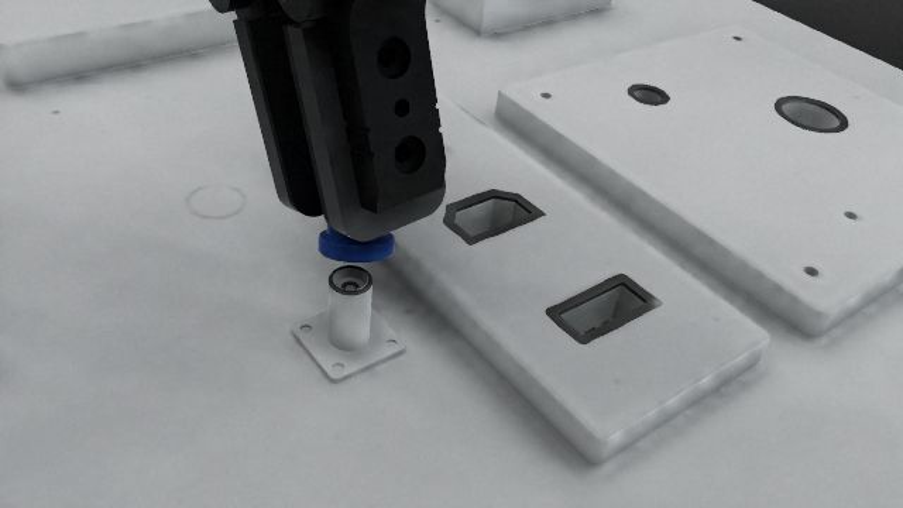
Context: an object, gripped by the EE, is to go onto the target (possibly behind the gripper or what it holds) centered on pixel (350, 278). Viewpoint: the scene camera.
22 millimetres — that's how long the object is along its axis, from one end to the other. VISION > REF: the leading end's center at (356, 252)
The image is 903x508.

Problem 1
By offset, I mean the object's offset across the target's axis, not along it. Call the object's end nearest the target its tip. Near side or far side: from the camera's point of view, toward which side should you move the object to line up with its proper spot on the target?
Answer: Near side
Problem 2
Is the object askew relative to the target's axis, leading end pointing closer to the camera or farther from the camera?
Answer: Closer
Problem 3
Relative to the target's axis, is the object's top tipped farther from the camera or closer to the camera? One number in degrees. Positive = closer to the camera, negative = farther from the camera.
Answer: -22.7
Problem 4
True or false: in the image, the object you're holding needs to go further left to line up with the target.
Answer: True
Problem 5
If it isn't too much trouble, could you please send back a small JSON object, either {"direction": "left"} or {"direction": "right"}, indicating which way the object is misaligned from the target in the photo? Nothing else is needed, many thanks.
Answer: {"direction": "right"}
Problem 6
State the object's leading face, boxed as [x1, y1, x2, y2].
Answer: [318, 241, 394, 263]
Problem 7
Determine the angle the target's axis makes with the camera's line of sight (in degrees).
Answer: 48.9
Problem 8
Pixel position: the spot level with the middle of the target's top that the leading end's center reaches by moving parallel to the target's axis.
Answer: (355, 268)
